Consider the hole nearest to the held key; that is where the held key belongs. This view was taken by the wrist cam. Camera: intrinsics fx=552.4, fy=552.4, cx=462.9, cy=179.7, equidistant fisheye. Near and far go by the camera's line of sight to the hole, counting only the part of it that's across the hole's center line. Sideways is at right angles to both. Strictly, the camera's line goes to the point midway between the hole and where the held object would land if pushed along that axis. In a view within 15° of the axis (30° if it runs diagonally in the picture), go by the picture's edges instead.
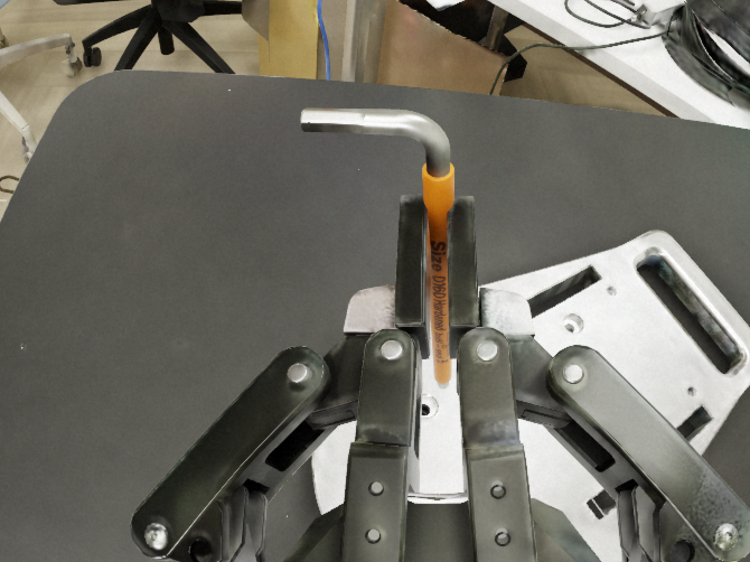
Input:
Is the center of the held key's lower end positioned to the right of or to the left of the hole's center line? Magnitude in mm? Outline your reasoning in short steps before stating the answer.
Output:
Leading end at [443, 385], hole at [425, 406]
Gap along the axis ≈ 30.4 mm
Pushed straight in, it lands at [433, 405]
Its miss has a component of 6.4 px to the right
Scale that way ≈ 2.01 px/mm
Offset = 6.4 / 2.01 = 3.2 mm
So: Right, 3.2 mm
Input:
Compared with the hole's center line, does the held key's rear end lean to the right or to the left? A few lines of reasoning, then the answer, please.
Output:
Leading end at [443, 385]
50 mm back along its center line: [441, 337]
If it were straight, that would be at [465, 339]
The difference has a component of 22.5 px to the left
At about 2.69 px/mm, that's 22.5 / 2.69 = 8.4 mm
Its rear end leans asin(8.4 / 50) = 10° that way, so its leading end points to the right
So: Left
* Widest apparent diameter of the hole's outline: 24 px
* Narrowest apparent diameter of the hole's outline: 22 px
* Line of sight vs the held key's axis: 21°
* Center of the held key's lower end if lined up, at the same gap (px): [435, 385]
